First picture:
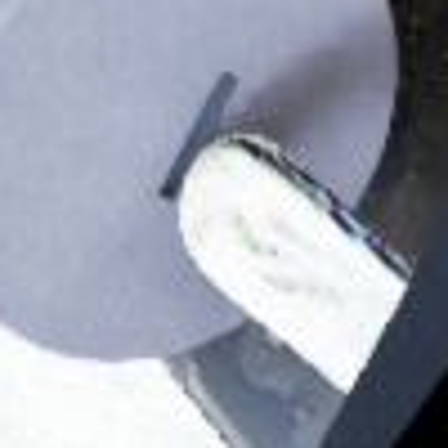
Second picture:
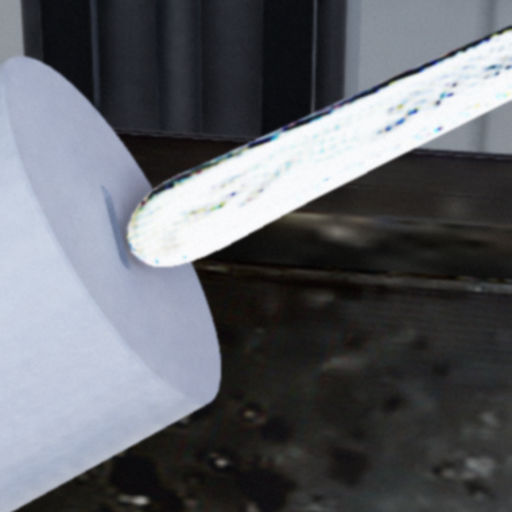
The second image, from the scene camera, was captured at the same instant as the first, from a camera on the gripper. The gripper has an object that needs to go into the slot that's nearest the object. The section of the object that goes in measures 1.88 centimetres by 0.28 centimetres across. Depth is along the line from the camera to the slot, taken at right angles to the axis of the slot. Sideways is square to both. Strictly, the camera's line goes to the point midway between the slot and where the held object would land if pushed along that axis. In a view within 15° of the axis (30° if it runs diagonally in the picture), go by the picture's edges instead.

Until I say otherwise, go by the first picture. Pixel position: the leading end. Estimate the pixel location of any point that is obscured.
(194, 168)

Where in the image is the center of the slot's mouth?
(198, 135)

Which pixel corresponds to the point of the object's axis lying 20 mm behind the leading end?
(280, 243)

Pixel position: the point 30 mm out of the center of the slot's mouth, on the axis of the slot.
(323, 238)

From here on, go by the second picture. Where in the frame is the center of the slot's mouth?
(115, 227)

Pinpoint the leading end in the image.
(128, 244)

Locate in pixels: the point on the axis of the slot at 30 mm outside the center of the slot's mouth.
(261, 143)

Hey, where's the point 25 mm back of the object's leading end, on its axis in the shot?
(257, 184)

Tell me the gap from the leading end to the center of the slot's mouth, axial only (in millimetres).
1.2

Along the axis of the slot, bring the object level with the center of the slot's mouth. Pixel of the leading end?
(123, 247)

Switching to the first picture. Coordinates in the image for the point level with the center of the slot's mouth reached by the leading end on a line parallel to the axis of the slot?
(190, 164)

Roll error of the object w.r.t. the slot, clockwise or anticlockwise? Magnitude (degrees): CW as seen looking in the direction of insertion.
0.4° clockwise

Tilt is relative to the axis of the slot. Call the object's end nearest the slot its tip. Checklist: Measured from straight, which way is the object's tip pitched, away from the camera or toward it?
The tip is pitched 5.2° toward the camera.

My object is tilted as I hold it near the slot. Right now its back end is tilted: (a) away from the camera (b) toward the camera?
a

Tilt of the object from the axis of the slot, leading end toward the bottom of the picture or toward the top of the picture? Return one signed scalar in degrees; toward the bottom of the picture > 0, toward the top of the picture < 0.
-0.1
